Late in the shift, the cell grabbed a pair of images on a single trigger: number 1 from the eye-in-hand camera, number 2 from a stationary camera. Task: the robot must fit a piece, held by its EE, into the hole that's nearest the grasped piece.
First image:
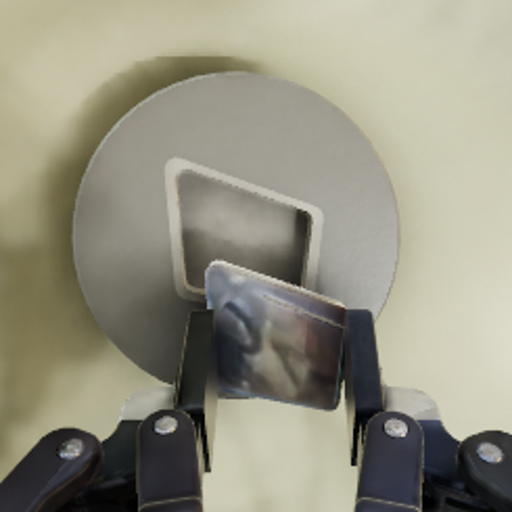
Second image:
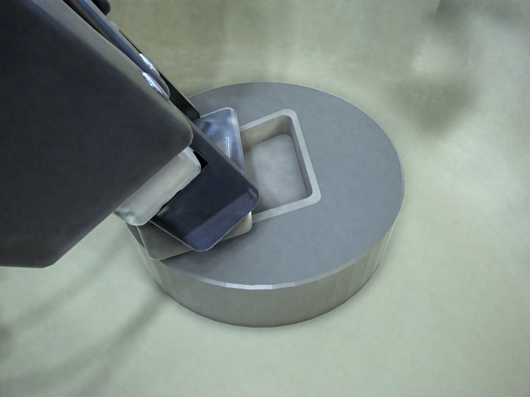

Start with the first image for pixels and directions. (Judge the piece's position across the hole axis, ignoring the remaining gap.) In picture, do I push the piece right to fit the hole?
No
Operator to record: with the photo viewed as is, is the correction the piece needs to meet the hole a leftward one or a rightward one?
Leftward
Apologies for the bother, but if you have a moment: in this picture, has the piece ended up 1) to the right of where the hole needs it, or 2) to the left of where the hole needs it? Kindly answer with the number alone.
1
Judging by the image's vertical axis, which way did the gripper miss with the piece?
Down
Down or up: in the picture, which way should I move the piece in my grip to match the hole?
up
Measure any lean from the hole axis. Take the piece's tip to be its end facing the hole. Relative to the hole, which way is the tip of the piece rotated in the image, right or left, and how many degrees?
Right, 3.4 degrees
